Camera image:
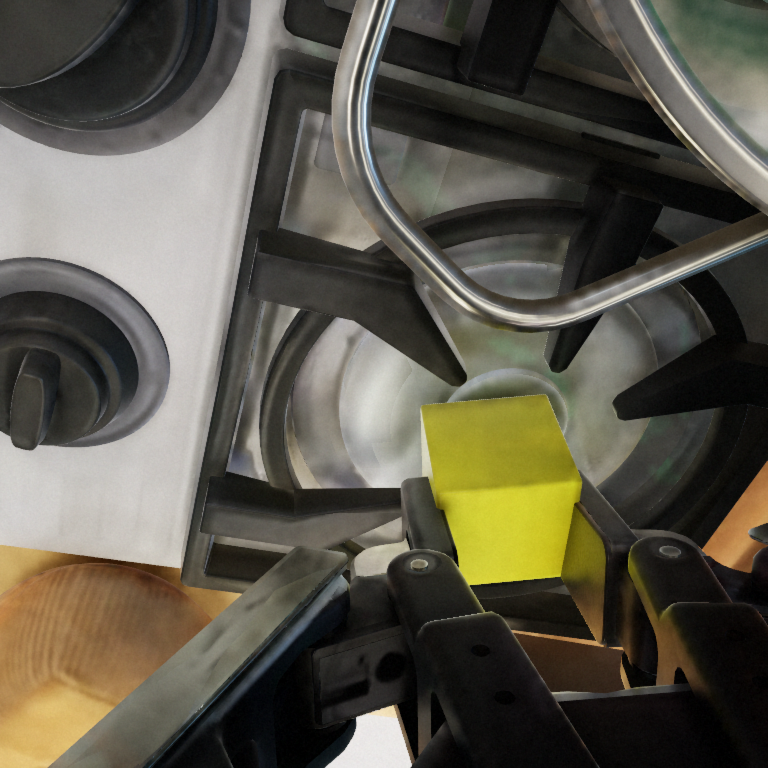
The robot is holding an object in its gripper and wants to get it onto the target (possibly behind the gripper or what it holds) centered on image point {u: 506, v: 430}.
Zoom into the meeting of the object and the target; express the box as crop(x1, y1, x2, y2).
crop(310, 320, 610, 620)
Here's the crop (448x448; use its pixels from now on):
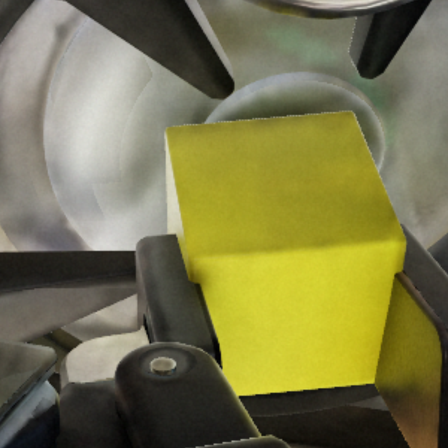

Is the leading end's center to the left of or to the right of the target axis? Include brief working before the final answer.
Leading end at (256, 188), target at (292, 165)
Gap along the axis ≈ 0.9 mm
Pushed straight on, it lands at (255, 185)
Its miss has a component of 41.2 px to the left
Scale that way ≈ 6.28 px/mm
Offset = 41.2 / 6.28 = 6.6 mm
So: Left

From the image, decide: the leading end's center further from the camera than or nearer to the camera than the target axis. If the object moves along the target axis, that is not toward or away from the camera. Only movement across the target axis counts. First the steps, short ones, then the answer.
Leading end at (256, 188), target at (292, 165)
Gap along the axis ≈ 0.9 mm
Pushed straight on, it lands at (255, 185)
Its miss has a component of 8.3 px further from the camera
Scale that way ≈ 4.76 px/mm
Offset = 8.3 / 4.76 = 1.7 mm
So: Further

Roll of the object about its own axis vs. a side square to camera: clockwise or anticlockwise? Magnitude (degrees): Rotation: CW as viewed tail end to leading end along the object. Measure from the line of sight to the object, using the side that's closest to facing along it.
13 deg clockwise

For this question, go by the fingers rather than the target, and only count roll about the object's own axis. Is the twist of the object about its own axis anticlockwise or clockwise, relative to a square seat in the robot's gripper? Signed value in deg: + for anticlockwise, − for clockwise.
3
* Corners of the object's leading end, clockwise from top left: (164, 124), (353, 108), (340, 246), (168, 261)
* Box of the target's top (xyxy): [202, 89, 384, 234]
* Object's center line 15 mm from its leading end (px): (274, 254)
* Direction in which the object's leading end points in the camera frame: [-0.07, -0.59, 0.80]
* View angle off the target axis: 40 deg
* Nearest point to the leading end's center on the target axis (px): (294, 168)
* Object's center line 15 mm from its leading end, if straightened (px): (274, 252)
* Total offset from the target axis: 6.8 mm
